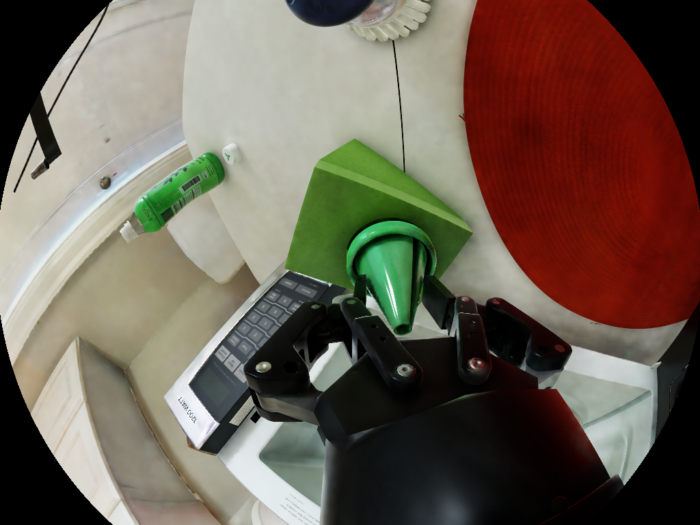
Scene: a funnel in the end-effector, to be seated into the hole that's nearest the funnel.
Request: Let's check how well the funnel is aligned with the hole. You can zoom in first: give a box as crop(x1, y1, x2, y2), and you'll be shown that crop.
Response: crop(290, 170, 490, 370)
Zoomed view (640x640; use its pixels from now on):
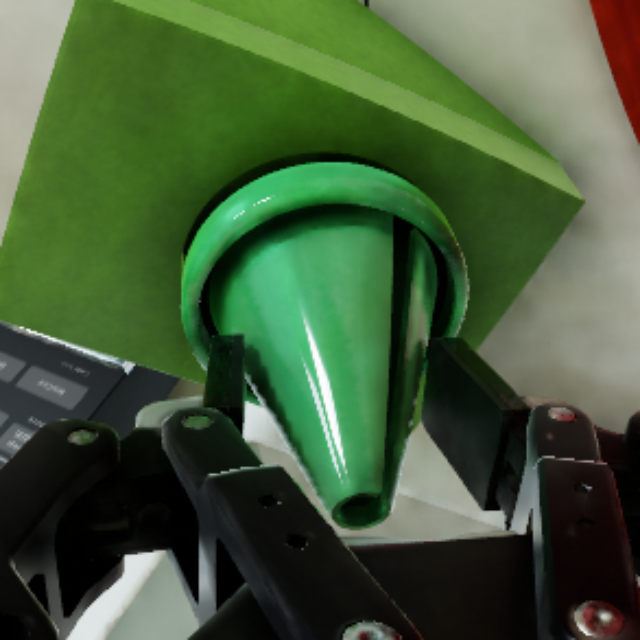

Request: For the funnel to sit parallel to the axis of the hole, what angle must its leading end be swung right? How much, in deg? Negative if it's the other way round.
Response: 1

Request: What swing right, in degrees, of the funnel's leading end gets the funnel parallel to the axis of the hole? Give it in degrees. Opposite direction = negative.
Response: 1

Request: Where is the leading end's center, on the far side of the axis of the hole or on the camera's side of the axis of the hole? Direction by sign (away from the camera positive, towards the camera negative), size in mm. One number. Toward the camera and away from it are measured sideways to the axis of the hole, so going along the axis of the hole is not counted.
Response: -3

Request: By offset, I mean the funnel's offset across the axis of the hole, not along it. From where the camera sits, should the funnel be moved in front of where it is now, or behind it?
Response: behind
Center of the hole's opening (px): (316, 274)
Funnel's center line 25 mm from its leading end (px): (335, 354)
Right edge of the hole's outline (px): (448, 253)
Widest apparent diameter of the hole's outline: 269 px
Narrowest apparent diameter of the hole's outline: 219 px
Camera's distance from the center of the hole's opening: 20.4 cm
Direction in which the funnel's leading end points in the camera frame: [0.02, -0.59, 0.80]
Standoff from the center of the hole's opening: 11 mm
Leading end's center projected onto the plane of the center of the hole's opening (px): (319, 263)
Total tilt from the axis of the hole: 1°
